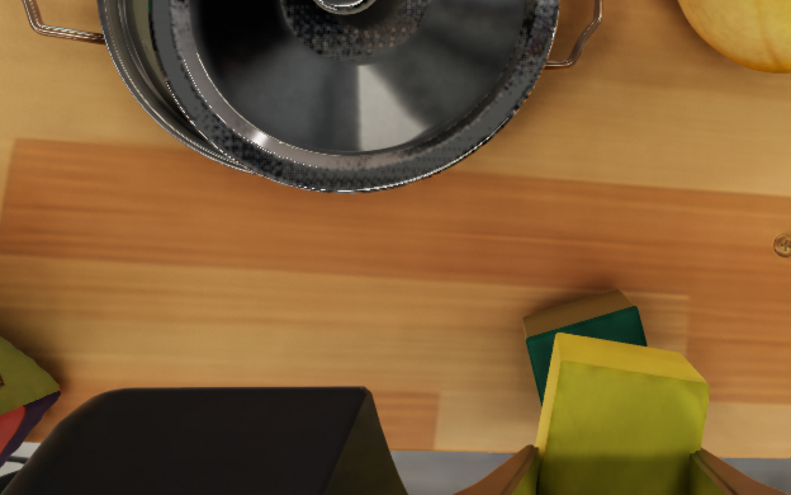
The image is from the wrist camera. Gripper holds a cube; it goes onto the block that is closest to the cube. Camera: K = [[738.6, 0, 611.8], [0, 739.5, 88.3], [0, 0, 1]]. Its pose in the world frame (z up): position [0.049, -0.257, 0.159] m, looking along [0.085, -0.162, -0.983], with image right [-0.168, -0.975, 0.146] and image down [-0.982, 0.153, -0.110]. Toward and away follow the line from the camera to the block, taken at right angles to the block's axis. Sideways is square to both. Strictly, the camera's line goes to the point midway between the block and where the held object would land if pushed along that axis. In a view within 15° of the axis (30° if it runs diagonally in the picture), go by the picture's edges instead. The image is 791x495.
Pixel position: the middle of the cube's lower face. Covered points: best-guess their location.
(607, 408)
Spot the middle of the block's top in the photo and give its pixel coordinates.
(596, 380)
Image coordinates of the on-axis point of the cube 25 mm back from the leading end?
(620, 446)
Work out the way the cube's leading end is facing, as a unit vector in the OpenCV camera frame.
[-0.11, 0.13, 0.99]
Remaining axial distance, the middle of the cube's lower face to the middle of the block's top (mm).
15 mm
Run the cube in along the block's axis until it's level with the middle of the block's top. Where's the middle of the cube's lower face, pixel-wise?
(599, 389)
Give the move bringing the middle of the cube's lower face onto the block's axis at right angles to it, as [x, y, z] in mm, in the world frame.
[2.3, 0.3, 0.0]
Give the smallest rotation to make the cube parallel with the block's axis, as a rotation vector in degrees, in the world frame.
[2, -1, 0]
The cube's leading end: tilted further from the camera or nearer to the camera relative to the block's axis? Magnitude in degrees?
Further, 1.8 degrees
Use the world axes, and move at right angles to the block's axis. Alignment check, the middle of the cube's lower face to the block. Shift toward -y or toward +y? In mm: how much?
0 mm
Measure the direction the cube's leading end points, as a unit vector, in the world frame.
[-0.02, -0.03, -1.00]
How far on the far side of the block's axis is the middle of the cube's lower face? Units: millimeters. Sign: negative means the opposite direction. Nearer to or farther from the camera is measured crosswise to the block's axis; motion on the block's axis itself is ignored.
+2
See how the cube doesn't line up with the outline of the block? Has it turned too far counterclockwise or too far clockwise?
clockwise
